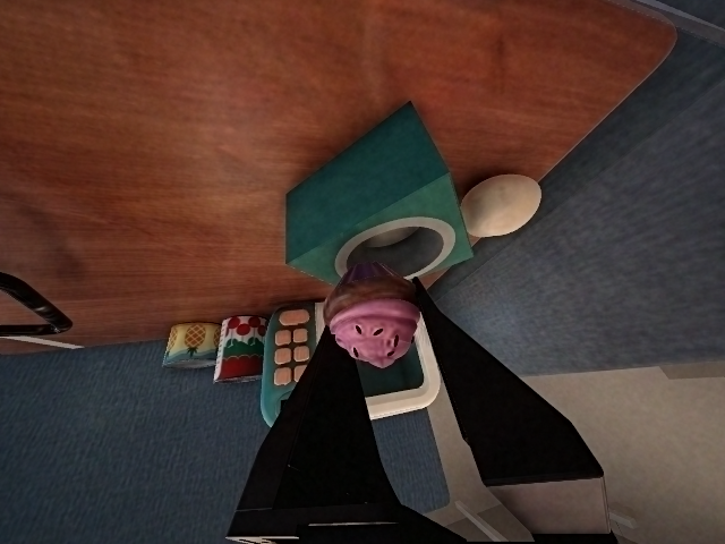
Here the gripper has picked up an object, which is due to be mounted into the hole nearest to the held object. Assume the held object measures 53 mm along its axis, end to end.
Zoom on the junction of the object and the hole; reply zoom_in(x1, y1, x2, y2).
zoom_in(230, 160, 490, 420)
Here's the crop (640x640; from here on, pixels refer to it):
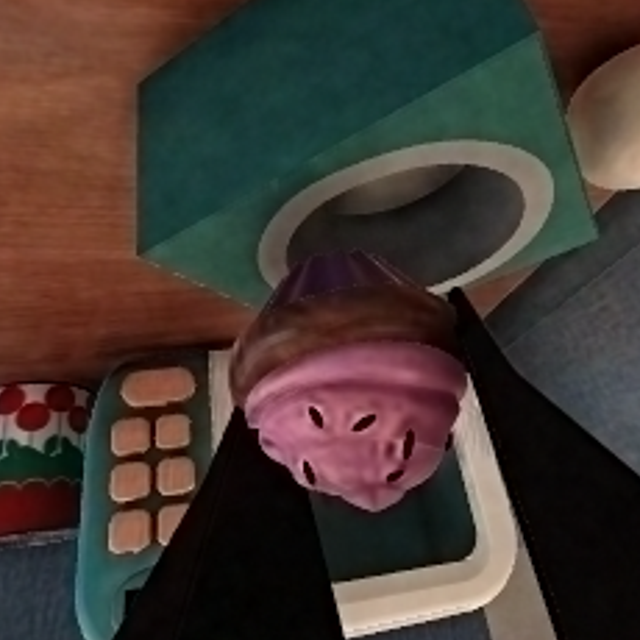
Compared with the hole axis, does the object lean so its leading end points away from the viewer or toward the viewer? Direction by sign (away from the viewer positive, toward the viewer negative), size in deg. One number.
11
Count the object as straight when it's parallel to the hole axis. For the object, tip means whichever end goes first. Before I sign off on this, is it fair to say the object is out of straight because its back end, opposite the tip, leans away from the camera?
No
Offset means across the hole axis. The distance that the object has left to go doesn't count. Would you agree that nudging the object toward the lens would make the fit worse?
No
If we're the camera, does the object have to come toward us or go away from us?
toward us
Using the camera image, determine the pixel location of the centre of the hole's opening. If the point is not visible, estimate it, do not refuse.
(404, 243)
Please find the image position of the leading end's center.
(335, 283)
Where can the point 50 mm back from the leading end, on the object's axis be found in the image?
(372, 493)
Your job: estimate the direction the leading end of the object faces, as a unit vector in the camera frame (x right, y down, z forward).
[-0.13, -0.77, 0.63]
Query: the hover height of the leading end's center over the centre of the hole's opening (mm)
4 mm
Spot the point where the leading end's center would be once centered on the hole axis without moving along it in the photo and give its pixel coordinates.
(408, 259)
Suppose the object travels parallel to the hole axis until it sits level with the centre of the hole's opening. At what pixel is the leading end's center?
(332, 267)
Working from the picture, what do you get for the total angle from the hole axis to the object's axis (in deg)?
11°
